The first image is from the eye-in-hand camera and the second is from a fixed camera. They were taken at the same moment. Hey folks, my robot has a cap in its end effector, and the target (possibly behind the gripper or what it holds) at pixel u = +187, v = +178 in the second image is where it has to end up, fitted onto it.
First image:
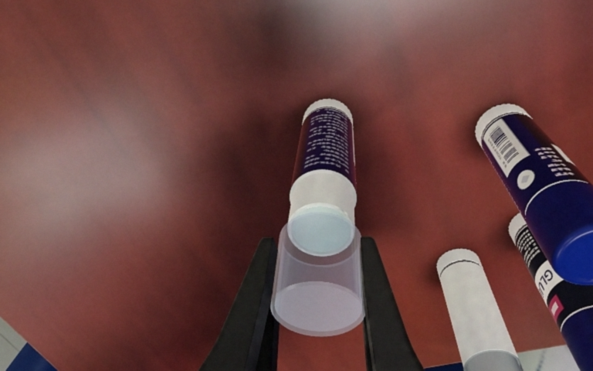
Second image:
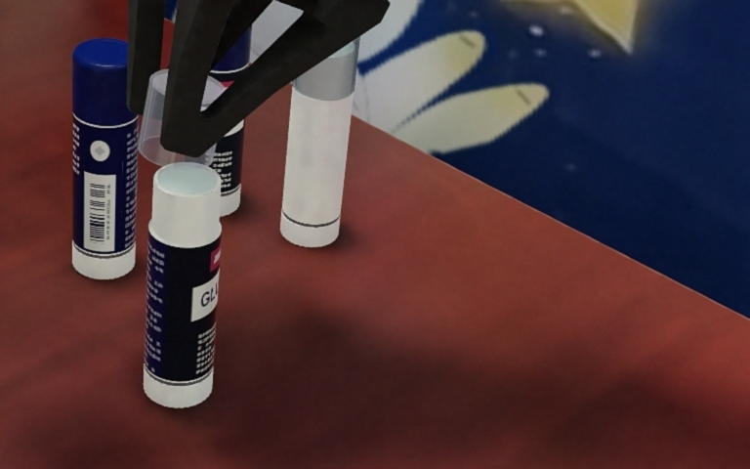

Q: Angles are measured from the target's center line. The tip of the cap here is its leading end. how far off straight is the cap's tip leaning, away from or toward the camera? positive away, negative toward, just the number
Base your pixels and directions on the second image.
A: -4.3°
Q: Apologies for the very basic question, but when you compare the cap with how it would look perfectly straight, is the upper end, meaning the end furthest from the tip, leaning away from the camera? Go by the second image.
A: Yes
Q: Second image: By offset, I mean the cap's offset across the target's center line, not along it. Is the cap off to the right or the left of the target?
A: It's off to the left.
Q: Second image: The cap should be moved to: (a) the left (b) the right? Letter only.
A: b
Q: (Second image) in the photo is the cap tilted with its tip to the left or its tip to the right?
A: left
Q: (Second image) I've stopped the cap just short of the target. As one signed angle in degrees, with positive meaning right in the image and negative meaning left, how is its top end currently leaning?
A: 7.7°
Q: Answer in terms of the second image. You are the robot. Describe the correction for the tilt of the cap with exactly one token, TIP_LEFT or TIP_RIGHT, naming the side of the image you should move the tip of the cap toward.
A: TIP_RIGHT
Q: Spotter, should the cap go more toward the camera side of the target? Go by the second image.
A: No
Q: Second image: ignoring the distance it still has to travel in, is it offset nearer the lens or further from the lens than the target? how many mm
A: nearer the lens, 1.6 mm
